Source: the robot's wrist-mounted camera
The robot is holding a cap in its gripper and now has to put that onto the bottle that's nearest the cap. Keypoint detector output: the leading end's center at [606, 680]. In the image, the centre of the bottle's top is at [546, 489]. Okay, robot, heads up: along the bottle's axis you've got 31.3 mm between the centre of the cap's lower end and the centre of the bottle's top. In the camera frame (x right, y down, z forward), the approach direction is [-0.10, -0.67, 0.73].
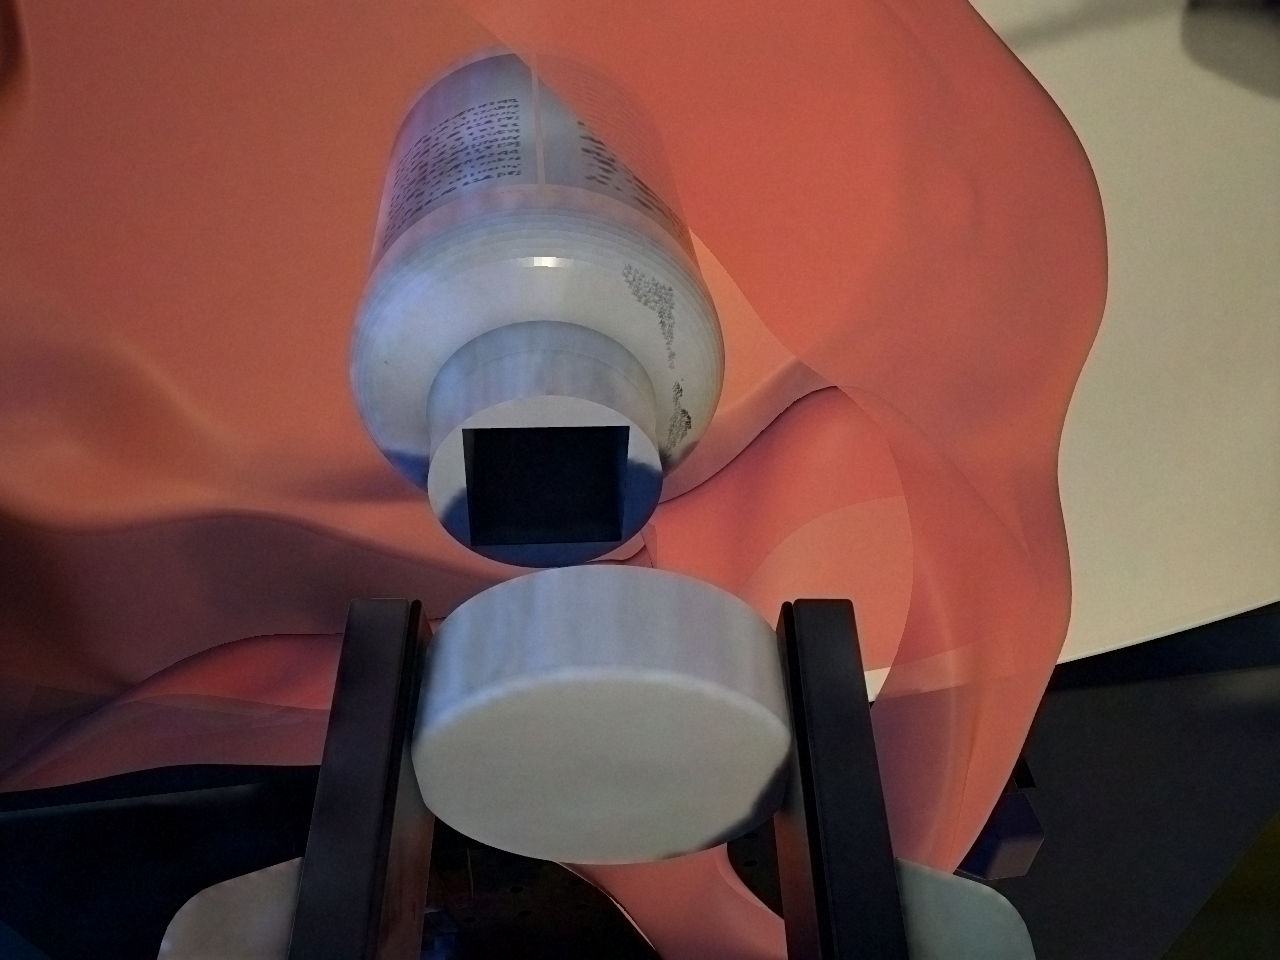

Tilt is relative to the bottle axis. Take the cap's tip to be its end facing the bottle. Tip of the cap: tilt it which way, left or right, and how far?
5° to the left

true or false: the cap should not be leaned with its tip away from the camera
false

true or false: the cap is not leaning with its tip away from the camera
true

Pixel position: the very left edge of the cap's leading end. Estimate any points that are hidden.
[426, 681]

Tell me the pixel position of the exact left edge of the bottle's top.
[427, 496]

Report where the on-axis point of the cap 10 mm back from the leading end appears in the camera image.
[605, 763]

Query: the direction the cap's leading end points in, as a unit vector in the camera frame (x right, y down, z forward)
[-0.01, -0.71, 0.71]
